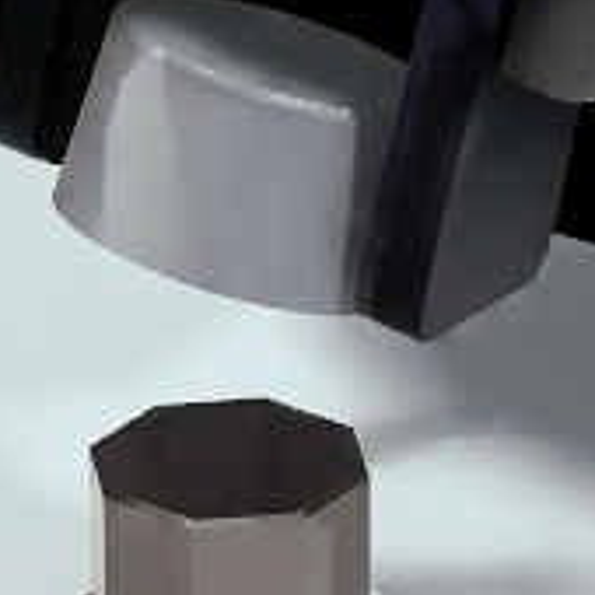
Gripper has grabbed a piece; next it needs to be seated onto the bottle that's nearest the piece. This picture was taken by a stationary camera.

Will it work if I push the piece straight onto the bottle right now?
No. Tilt the piece's top 18.0° left and 11.3° towards the camera, pivoting on its bottom. Then guide it straight on.
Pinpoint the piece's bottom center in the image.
[221, 246]
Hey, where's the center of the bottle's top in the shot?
[227, 461]
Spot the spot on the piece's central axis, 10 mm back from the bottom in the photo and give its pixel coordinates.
[255, 138]
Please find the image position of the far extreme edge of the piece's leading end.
[210, 196]
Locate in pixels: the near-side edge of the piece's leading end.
[232, 298]
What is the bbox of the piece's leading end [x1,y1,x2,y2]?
[53, 179, 389, 315]
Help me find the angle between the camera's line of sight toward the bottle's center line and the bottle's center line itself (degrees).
61.6
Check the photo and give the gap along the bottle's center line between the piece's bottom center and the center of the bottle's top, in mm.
21
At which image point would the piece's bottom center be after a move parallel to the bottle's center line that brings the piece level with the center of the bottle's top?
[225, 458]
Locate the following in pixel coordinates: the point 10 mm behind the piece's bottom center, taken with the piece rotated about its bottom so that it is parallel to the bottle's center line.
[219, 142]
